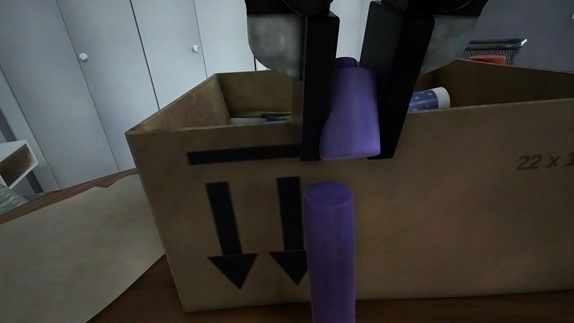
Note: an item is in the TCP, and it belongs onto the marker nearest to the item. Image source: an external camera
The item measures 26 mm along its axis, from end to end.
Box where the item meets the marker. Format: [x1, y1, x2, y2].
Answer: [210, 0, 470, 260]
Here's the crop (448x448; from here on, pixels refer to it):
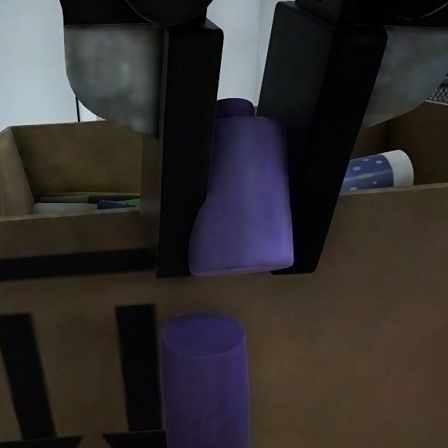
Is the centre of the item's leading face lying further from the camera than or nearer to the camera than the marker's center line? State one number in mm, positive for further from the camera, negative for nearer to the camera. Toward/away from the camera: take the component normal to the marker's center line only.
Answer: -7
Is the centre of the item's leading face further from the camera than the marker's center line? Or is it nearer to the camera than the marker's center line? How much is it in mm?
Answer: Nearer, 7 mm
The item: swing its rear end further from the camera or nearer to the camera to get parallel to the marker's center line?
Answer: Nearer
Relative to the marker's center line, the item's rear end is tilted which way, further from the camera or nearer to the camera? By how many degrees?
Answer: Further, 28 deg
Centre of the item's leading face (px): [240, 271]
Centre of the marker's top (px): [202, 331]
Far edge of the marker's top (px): [203, 311]
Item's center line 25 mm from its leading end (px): [227, 115]
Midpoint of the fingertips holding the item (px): [220, 243]
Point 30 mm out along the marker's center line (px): [198, 168]
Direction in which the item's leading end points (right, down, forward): [0.07, 1.00, -0.07]
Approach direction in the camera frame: [0.08, 0.91, 0.41]
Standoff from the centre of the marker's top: 15 mm
